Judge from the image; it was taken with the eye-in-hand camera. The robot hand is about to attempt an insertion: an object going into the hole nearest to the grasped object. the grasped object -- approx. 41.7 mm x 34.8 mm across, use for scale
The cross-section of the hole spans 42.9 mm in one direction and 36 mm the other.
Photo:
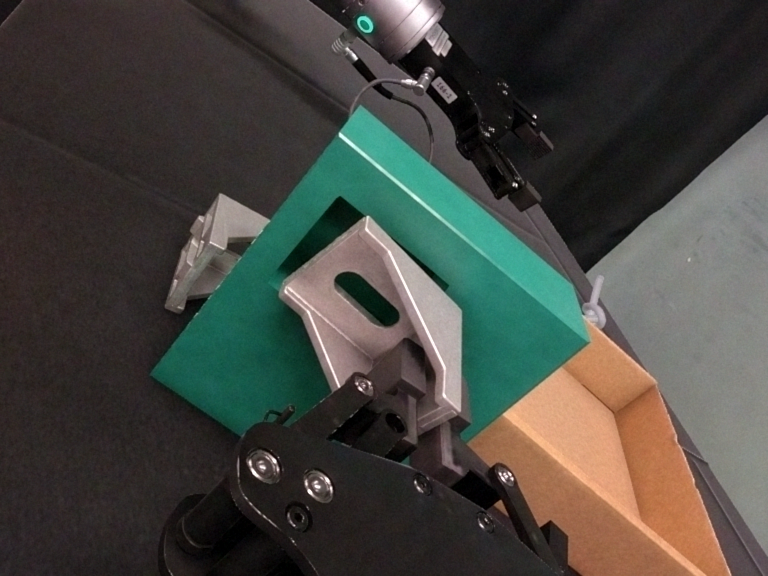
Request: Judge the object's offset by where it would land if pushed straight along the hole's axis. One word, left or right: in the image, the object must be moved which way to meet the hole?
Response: left
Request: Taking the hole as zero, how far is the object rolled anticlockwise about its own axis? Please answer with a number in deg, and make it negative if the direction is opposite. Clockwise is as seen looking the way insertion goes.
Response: -8
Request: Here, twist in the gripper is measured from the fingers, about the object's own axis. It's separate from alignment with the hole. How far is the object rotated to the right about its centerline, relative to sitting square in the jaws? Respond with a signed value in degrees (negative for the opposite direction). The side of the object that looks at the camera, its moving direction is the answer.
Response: 8
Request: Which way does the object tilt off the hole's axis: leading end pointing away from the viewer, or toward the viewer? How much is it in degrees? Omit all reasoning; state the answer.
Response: 9° toward
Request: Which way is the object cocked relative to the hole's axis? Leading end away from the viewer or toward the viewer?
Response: Toward
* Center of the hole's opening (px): [359, 285]
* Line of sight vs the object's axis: 37°
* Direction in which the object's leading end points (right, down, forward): [0.12, -0.59, 0.80]
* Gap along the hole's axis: 3.2 mm
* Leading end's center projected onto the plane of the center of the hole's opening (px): [376, 287]
